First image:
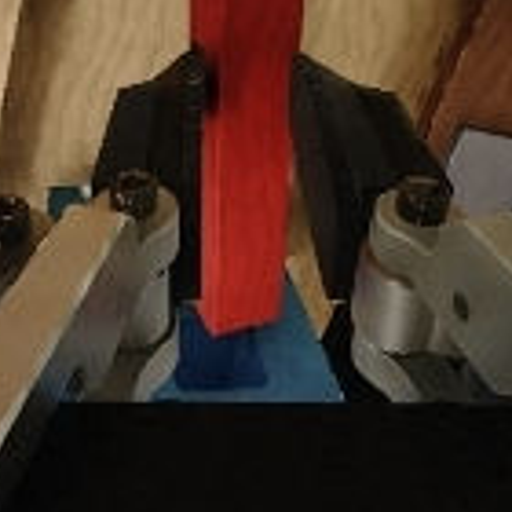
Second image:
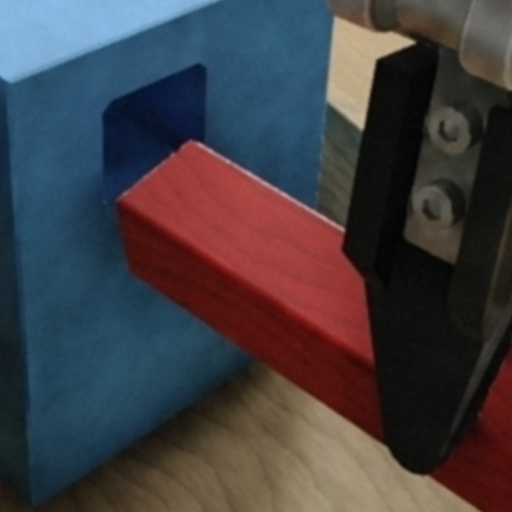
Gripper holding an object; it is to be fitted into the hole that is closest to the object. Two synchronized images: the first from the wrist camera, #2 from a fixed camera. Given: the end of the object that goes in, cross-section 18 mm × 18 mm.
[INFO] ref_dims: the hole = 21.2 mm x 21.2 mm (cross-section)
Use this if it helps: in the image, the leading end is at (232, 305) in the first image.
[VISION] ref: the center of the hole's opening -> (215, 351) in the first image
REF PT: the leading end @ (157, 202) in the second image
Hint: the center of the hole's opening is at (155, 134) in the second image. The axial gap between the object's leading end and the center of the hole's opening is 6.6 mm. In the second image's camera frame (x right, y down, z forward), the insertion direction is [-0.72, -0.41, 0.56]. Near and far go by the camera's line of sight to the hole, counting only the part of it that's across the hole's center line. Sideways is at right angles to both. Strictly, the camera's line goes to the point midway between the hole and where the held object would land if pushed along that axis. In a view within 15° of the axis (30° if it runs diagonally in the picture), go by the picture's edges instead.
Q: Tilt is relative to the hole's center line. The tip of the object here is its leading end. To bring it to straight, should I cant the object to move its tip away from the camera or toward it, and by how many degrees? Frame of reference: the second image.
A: Tip away from the camera, 5°

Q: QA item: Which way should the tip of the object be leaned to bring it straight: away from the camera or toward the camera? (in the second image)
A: The tip should be leaned 5° away from the camera.

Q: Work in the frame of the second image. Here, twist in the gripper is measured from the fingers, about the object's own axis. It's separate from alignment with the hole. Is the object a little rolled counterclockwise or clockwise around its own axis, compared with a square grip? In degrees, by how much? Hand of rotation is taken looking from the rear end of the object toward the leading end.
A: Counterclockwise, 21°

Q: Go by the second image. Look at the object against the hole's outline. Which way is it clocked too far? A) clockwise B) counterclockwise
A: B

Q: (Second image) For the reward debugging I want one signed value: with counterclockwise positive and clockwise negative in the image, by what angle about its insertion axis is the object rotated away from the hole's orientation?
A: 11°

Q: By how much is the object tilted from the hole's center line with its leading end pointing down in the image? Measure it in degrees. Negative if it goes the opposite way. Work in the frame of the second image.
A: 4
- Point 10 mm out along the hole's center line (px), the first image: (220, 318)
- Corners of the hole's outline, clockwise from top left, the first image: (165, 319), (248, 317), (271, 387), (175, 392)
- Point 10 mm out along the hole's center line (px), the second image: (195, 163)
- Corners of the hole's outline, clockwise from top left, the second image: (102, 104), (207, 59), (203, 161), (103, 211)
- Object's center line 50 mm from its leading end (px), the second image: (406, 361)
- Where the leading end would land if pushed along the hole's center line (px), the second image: (131, 183)
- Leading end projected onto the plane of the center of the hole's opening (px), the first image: (229, 326)
